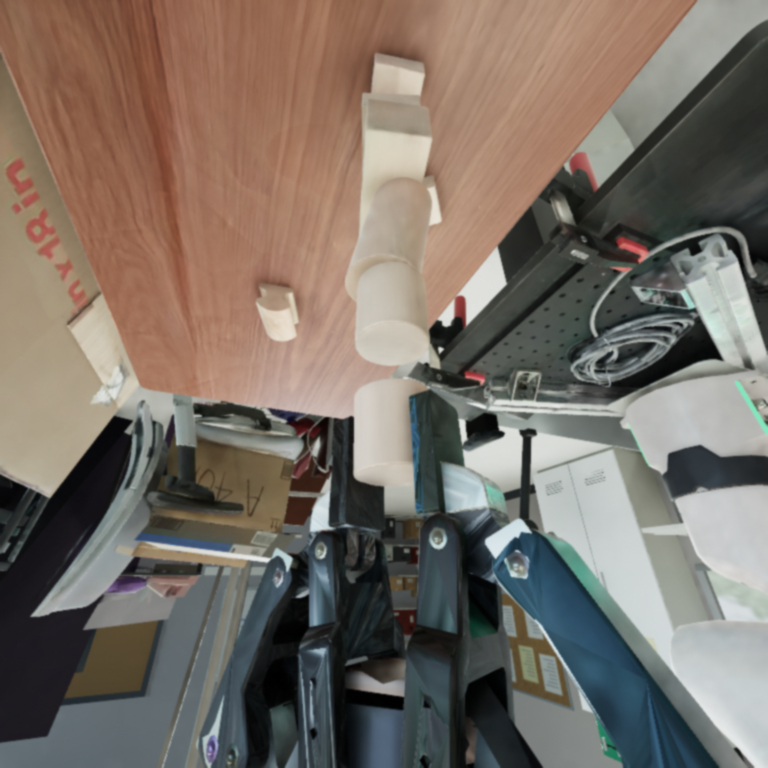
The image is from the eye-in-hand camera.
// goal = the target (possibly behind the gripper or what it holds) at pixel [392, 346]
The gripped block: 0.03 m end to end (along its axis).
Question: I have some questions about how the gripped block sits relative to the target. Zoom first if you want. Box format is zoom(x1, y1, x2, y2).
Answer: zoom(220, 270, 470, 520)
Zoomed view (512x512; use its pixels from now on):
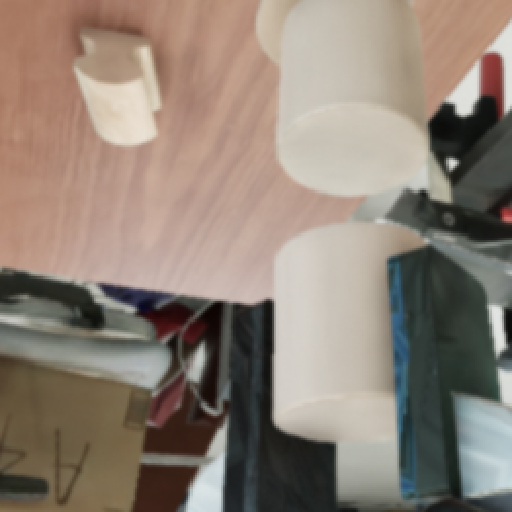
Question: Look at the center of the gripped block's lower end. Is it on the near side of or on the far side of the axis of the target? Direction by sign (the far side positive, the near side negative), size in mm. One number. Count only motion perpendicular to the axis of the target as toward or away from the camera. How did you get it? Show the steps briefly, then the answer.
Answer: Leading end at [354, 260], target at [353, 156]
Gap along the axis ≈ 18.0 mm
Pushed straight on, it lands at [352, 177]
Its miss has a component of 21.1 px to the far side
Scale that way ≈ 3.01 px/mm
Offset = 21.1 / 3.01 = 7.0 mm
So: 7.0
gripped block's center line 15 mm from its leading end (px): [357, 337]
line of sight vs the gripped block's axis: 63°
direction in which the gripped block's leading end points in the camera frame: [-0.03, -0.87, 0.49]
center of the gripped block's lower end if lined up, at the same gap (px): [355, 241]
